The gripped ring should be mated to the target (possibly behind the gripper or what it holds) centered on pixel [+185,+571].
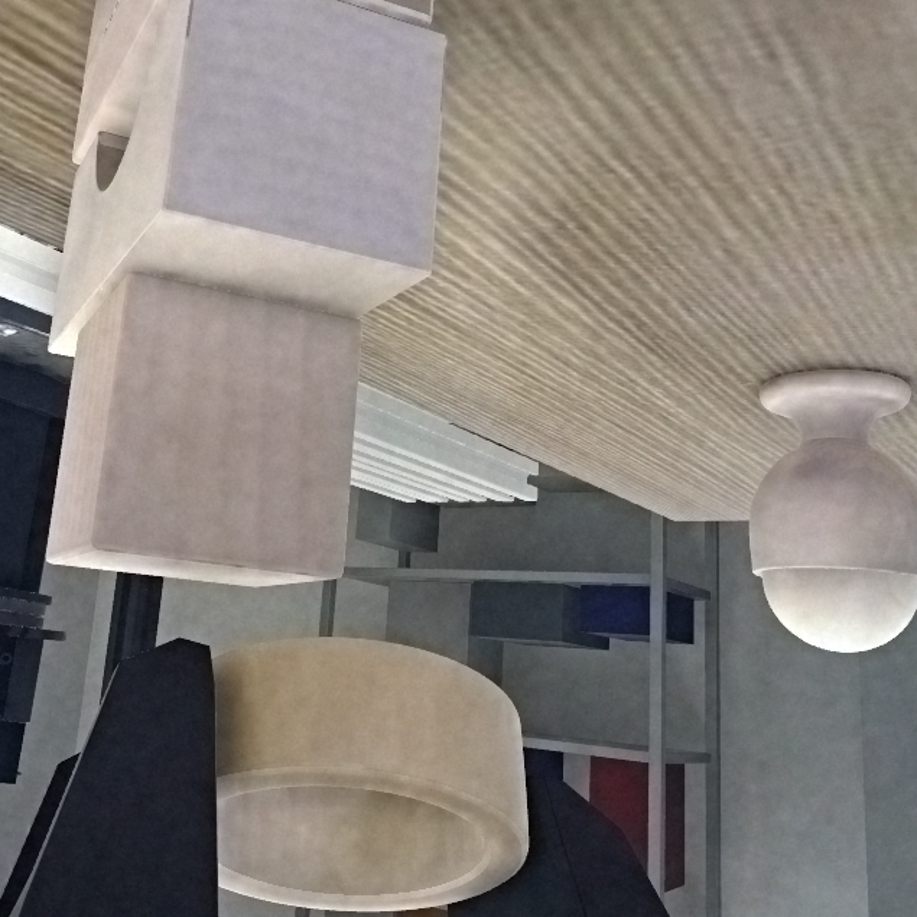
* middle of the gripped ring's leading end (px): (343, 724)
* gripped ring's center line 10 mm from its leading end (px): (339, 808)
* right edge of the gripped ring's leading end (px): (516, 741)
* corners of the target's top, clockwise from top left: (41, 563), (89, 548), (348, 581), (258, 589)
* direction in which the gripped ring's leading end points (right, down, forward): [0.07, -0.72, 0.69]
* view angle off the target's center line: 86 deg
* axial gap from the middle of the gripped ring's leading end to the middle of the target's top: 15.7 mm
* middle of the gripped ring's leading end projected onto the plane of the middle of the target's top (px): (353, 591)
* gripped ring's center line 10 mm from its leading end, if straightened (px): (336, 814)

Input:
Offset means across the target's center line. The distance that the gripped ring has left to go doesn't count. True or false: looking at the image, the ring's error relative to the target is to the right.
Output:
True

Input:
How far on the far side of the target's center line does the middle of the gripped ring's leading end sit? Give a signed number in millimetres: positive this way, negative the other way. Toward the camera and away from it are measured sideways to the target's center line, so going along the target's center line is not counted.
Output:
5.7

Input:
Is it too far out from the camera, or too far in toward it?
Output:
Too far out from the camera, 5.7 mm.

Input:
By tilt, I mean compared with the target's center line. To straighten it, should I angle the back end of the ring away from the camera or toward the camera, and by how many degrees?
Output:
Away from the camera, 28 degrees

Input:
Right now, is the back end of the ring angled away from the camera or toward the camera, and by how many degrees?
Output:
Toward the camera, 28 degrees
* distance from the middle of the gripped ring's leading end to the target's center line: 21.1 mm
